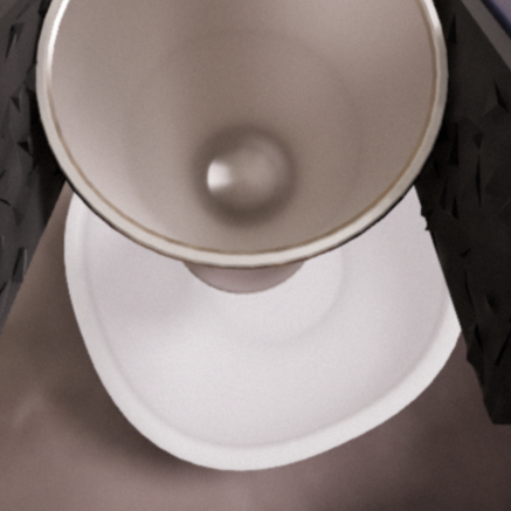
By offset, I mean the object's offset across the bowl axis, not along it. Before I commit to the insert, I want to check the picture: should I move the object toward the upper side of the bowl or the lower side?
Move it toward the lower side in the picture.
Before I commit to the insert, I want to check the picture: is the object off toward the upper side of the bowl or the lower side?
It's off toward the upper side in the picture.
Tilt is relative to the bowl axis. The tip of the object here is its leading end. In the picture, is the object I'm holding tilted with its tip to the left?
Yes
